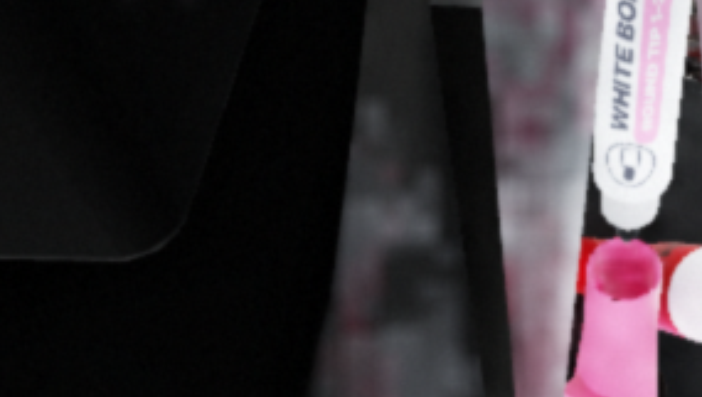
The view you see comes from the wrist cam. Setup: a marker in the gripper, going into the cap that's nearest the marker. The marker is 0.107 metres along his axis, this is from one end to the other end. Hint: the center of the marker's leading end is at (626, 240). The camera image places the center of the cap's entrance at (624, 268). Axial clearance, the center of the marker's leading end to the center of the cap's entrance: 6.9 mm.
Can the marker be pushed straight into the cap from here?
Yes. It's lined up and straight, so push it straight in.
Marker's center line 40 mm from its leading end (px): (642, 35)
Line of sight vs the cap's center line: 32°
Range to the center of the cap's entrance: 16.8 cm
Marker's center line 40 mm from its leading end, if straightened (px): (642, 36)
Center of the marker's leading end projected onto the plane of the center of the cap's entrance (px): (624, 268)
